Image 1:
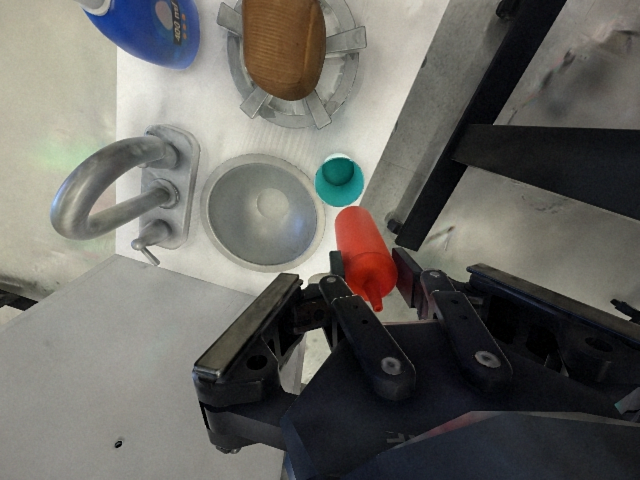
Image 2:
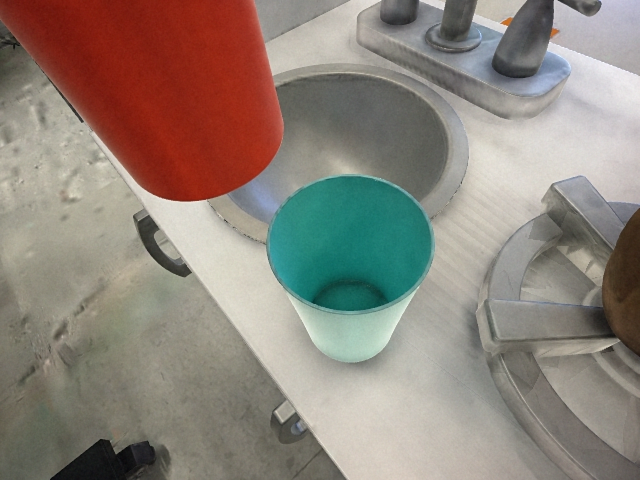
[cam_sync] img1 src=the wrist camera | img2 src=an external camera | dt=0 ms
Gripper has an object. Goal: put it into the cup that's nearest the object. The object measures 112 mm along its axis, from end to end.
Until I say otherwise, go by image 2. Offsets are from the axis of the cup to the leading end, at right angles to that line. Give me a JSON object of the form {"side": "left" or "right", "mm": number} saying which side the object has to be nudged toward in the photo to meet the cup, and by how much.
{"side": "right", "mm": 29}
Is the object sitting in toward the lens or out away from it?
out
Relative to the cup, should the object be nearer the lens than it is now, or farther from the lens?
Nearer
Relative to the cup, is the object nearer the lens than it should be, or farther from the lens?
Farther
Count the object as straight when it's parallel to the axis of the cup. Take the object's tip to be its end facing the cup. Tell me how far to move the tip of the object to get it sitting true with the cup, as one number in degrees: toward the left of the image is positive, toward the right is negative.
2°
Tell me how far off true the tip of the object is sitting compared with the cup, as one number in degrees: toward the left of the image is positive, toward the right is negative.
-2°
